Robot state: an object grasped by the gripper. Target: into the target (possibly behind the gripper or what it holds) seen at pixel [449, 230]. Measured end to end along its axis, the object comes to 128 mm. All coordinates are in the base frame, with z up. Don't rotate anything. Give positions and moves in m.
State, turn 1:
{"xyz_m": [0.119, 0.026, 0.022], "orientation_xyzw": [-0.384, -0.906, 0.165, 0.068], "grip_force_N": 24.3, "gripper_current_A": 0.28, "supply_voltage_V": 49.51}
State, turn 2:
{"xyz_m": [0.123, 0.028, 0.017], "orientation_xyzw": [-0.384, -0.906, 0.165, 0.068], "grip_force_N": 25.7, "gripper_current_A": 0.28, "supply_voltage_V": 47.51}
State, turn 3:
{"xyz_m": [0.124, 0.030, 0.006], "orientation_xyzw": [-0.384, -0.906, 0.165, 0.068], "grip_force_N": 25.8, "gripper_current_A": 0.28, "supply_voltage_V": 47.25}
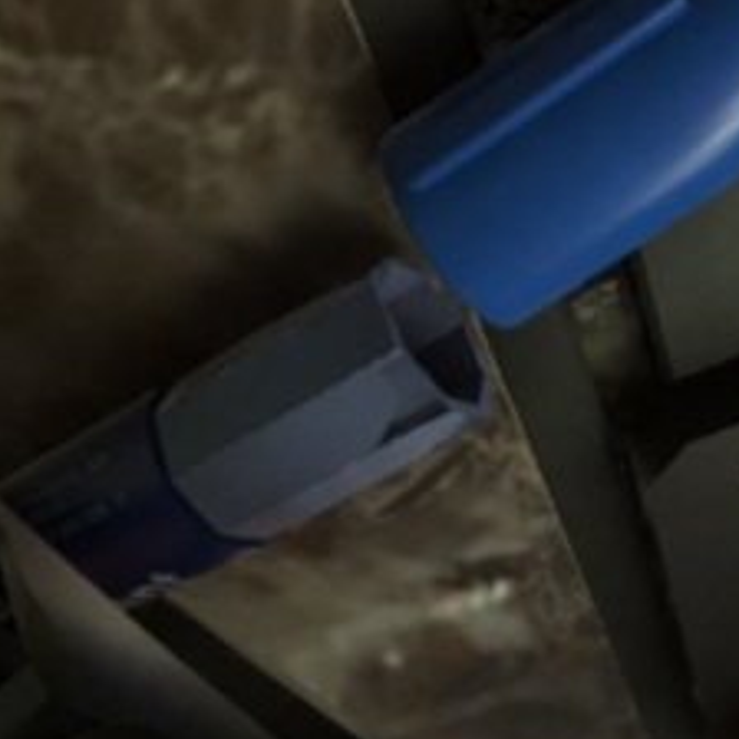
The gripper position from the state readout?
[0.124, 0.030, 0.006]
